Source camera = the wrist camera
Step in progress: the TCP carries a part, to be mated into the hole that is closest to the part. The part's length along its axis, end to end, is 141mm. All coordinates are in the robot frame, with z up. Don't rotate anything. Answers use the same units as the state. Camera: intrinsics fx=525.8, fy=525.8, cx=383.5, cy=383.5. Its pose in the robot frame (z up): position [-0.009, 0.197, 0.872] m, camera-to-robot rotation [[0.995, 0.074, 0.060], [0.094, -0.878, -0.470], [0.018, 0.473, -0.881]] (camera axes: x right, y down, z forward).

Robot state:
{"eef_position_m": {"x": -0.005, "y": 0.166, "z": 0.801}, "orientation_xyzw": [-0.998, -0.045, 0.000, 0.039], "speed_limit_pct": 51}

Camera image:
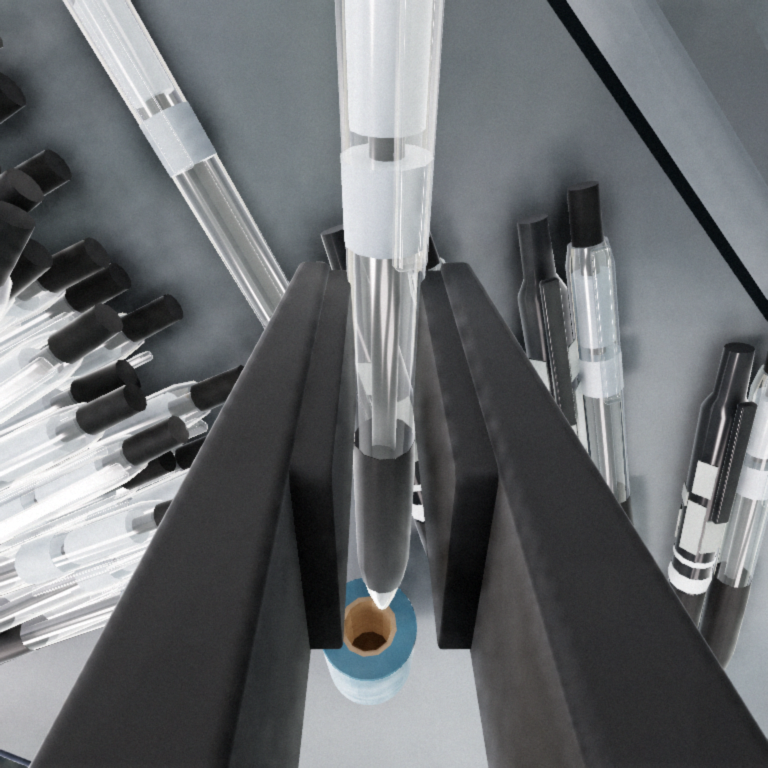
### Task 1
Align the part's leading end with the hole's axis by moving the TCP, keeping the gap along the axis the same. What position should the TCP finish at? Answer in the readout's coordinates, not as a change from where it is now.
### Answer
{"x": -0.009, "y": 0.166, "z": 0.801}
